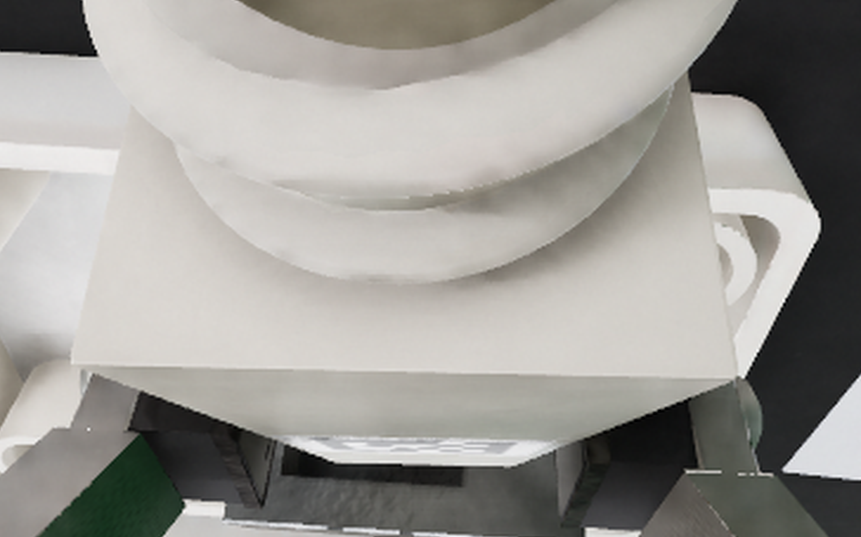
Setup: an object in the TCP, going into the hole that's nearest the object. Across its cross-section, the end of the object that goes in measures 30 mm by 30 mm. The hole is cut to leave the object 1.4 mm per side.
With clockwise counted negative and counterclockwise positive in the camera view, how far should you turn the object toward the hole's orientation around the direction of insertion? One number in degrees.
-2°
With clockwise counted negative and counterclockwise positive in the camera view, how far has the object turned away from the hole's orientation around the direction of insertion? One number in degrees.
+2°
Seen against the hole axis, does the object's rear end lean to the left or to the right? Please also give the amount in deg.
1 deg left
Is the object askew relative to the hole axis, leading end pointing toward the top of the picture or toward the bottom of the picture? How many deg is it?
4 deg up
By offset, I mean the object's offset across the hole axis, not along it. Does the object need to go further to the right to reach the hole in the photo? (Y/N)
N
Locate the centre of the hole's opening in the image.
(381, 383)
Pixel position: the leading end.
(425, 369)
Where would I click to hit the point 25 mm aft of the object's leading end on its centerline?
(424, 342)
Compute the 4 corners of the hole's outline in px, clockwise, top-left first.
(306, 292), (471, 301), (466, 487), (279, 475)
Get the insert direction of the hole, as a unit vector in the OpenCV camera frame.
[0.00, 0.52, 0.85]
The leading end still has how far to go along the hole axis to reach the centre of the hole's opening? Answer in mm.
Hard to tell when looking along the axis: about 6 to 21 mm. A side view would settle it.
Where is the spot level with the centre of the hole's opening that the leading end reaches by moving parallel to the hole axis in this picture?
(425, 381)
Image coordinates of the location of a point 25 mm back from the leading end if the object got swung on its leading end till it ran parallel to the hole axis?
(426, 331)
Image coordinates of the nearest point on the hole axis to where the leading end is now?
(378, 371)
